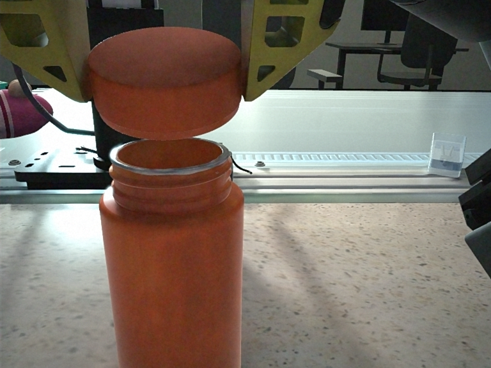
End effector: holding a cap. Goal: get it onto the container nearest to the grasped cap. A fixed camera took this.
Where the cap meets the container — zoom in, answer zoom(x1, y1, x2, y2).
zoom(50, 0, 280, 230)
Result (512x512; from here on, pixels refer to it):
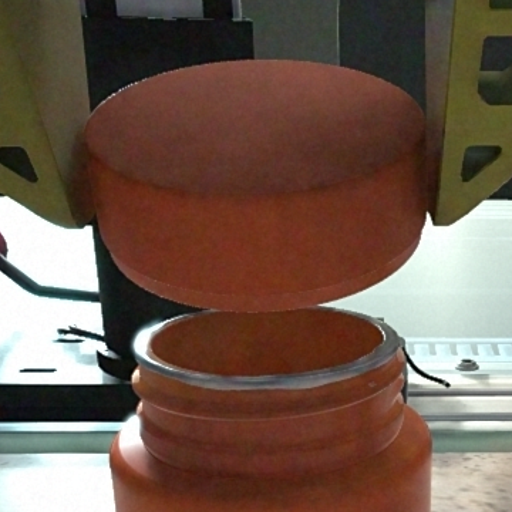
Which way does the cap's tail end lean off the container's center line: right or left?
left
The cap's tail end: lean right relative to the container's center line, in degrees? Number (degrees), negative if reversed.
-3
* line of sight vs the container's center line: 73 deg
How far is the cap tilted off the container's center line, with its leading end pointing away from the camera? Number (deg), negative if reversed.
18
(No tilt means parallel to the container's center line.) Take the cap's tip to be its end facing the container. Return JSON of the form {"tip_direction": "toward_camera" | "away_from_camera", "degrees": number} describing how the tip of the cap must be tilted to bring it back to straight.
{"tip_direction": "toward_camera", "degrees": 18}
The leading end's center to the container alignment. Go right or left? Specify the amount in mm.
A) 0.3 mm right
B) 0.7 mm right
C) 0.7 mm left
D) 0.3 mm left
C
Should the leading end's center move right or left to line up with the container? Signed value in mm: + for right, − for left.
-0.7
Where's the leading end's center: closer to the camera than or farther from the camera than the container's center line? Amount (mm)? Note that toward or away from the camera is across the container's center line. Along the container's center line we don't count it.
10.0 mm farther
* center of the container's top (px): (269, 336)
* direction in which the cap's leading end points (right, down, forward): [-0.03, 0.76, 0.64]
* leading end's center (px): (268, 226)
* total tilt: 18 deg
